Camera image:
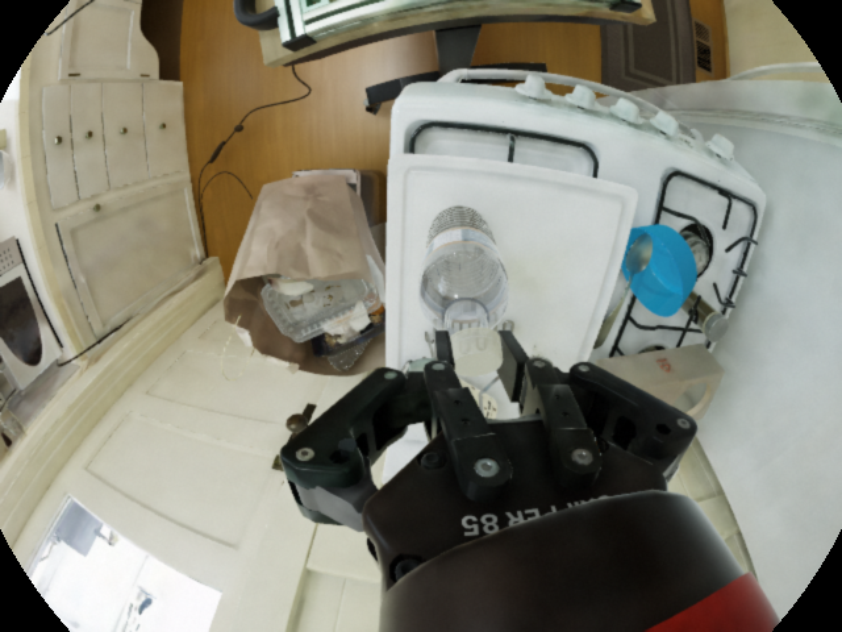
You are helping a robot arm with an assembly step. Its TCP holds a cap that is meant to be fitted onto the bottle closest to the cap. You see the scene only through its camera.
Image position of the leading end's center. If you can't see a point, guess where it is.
[473, 342]
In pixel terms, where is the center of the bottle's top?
[466, 329]
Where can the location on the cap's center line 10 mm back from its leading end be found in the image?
[475, 359]
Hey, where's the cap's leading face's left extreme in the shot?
[446, 345]
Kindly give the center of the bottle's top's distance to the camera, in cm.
18.3 cm
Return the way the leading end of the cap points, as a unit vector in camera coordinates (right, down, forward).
[-0.01, -0.80, 0.60]
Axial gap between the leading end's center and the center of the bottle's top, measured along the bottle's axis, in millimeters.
18 mm
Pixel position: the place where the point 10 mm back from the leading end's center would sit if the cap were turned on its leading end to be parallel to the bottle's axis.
[474, 354]
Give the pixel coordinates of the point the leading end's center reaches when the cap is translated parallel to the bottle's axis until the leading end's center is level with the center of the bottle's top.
[472, 324]
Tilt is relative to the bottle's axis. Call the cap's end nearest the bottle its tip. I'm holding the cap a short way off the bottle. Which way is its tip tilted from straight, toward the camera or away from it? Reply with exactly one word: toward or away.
toward
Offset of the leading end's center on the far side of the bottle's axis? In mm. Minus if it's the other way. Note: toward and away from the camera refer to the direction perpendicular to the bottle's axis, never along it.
-3
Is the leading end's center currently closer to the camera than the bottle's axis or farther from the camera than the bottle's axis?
closer
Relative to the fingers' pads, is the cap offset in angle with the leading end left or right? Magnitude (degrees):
0°
